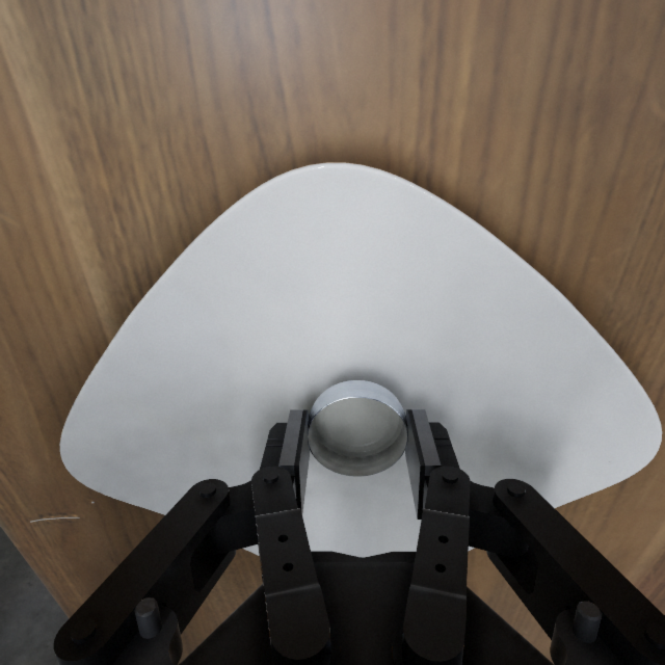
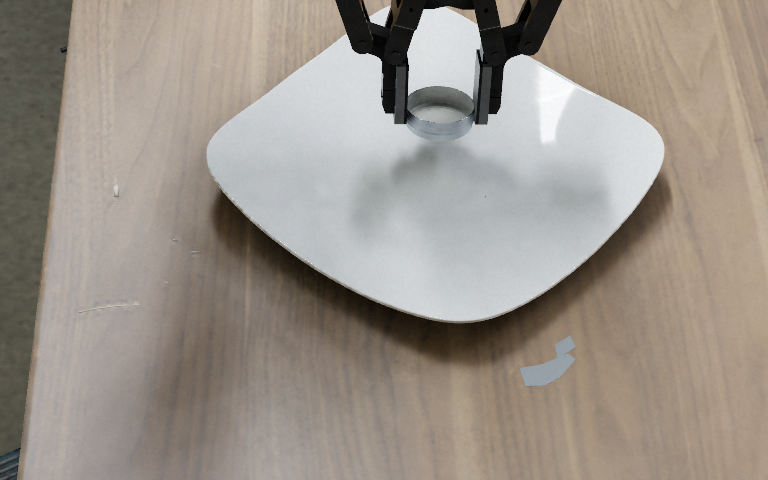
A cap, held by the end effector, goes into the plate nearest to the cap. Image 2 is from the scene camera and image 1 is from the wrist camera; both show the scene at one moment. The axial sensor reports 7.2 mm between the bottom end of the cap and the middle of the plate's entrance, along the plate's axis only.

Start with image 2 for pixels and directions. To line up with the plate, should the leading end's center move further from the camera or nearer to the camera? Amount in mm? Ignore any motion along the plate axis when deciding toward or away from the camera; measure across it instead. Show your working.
Image 2: leading end at (438, 124), plate at (438, 159)
Image 1: leading end at (356, 417), plate at (354, 438)
Let g be the gap along the axis, d the offset away from image 2's camera, and s the offset to the right in image 2
s ≈ -1.4 mm
In image 2 it looks 19.7 mm out along the axis: 0.72 g + 0.69 d = 19.7
In image 1 it looks -8.1 mm out along the axis: 0.76 g - 0.64 d + 0.08 s = -8.1
Solving: g = 7.2 mm, d = 21.0 mm
Answer: Nearer, 21.0 mm
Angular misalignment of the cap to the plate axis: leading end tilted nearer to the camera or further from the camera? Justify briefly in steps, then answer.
Leading end at (438, 124)
10 mm back along its center line: (439, 108)
If it were straight, that would be at (439, 110)
The difference has a component of 2.1 px further from the camera
At about 1.22 px/mm, that's 2.1 / 1.22 = 1.7 mm
Its rear end leans asin(1.7 / 10) = 10° that way, so its leading end points nearer to the camera
Answer: Nearer
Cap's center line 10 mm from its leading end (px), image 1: (357, 433)
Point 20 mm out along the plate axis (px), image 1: (354, 476)
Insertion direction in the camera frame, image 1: [0.03, -0.61, 0.79]
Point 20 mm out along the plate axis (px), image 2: (440, 133)
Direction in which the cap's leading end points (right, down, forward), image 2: [-0.04, 0.81, 0.59]
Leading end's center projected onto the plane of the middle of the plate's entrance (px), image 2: (438, 133)
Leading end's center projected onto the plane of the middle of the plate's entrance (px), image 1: (356, 404)
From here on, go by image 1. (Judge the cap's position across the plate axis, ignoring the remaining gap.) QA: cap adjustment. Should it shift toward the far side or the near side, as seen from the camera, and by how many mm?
Far side, 20.9 mm
